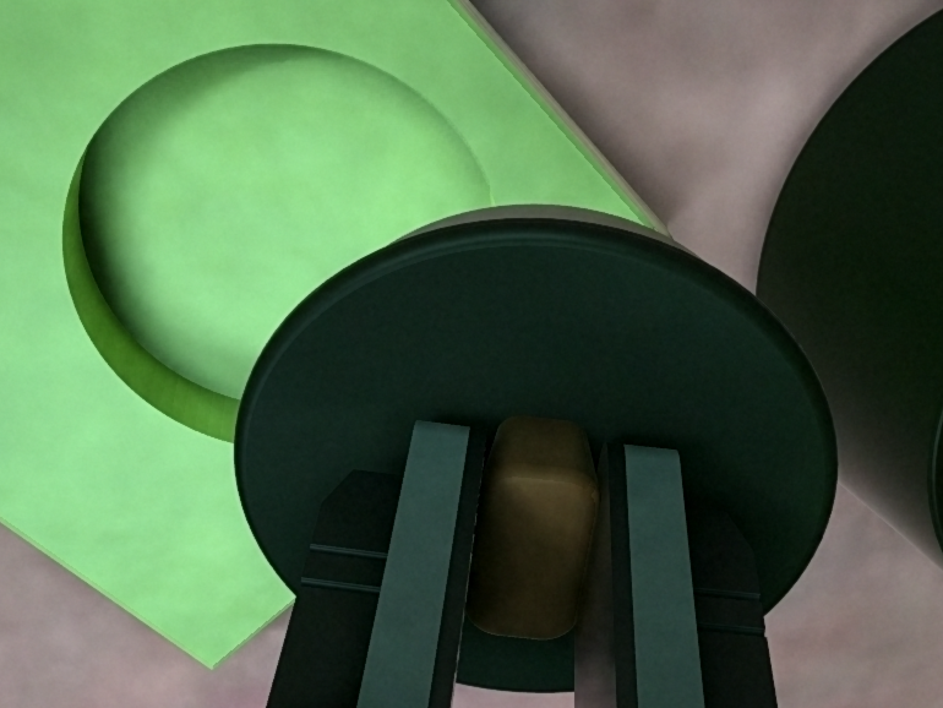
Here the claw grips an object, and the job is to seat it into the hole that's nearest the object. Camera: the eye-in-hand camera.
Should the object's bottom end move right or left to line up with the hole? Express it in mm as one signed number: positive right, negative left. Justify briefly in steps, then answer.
Leading end at [537, 413], hole at [287, 264]
Gap along the axis ≈ 55.3 mm
Pushed straight in, it lands at [484, 229]
Its miss has a component of 199.4 px right
Scale that way ≈ 6.98 px/mm
Offset = 199.4 / 6.98 = 28.6 mm
Final answer: -28.6
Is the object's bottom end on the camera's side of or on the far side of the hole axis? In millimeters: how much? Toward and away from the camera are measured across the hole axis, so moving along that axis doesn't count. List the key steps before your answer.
Leading end at [537, 413], hole at [287, 264]
Gap along the axis ≈ 55.3 mm
Pushed straight in, it lands at [484, 229]
Its miss has a component of 16.7 px towards the camera
Scale that way ≈ 6.57 px/mm
Offset = 16.7 / 6.57 = 2.5 mm
Final answer: 2.5 mm to the camera's side
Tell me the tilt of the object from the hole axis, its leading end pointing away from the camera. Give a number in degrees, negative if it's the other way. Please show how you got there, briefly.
If it were straight, the object would be seen about 30° from end-on
It's seen about 37° from end-on
Its tail end leans 37 - 30 = 7° away from the camera, so its leading end points towards the camera
Final answer: -7
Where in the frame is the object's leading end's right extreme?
[776, 413]
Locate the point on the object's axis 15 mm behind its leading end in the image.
[533, 504]
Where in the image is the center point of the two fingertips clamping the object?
[530, 556]
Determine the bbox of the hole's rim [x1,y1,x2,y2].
[62, 44, 501, 450]
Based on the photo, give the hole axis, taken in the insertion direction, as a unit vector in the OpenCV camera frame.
[-0.13, -0.52, 0.85]
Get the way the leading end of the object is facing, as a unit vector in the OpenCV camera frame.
[0.04, -0.63, 0.77]
